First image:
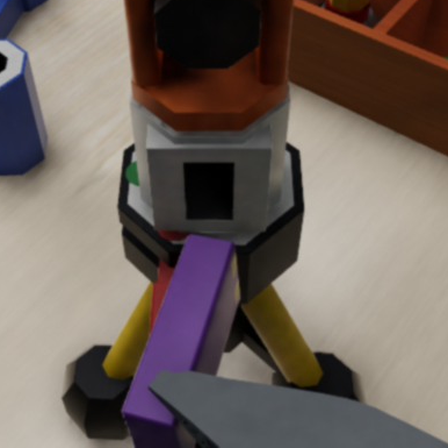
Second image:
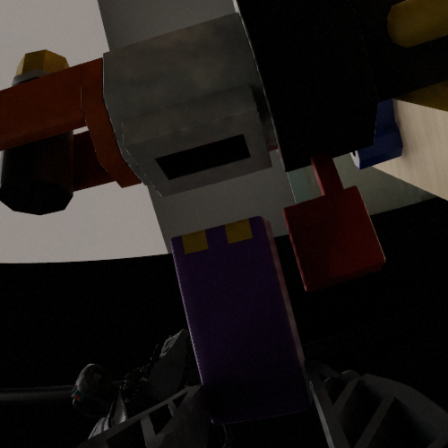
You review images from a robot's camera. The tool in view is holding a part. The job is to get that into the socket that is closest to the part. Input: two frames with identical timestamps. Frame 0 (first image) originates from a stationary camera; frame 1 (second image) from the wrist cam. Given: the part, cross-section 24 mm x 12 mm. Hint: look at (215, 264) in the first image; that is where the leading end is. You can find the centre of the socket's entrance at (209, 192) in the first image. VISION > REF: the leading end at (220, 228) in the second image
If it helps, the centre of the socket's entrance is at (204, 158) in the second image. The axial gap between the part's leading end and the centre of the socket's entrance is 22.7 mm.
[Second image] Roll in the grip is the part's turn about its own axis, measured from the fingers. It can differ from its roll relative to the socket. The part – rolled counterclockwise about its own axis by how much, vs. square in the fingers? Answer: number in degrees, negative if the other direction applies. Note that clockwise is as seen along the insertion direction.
5

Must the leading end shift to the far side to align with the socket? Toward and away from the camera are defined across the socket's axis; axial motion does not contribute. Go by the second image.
Yes

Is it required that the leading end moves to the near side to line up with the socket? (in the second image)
No

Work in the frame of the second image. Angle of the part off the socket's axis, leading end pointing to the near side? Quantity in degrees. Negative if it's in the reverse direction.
15

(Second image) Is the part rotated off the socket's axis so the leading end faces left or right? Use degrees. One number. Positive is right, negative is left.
-1

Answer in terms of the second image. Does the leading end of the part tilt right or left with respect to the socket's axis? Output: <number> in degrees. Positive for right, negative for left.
-1

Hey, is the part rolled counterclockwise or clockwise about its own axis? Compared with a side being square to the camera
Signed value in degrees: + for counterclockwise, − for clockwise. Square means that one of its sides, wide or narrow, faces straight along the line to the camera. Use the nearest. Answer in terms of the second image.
13

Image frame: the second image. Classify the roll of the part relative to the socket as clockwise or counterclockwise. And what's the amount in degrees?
5° counterclockwise
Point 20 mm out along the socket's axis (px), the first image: (208, 254)
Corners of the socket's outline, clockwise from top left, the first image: (182, 161), (234, 162), (233, 220), (185, 220)
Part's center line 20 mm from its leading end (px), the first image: (192, 331)
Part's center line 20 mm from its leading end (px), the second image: (238, 304)
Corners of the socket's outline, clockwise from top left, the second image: (153, 158), (243, 133), (251, 157), (168, 180)
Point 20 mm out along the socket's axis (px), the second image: (217, 222)
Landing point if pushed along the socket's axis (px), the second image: (204, 154)
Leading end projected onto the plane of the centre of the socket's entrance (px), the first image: (215, 194)

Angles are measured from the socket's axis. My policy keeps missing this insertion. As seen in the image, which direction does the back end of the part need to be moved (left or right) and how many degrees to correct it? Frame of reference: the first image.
Right, 15 degrees

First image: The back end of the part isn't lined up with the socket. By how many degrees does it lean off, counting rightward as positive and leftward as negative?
-15°
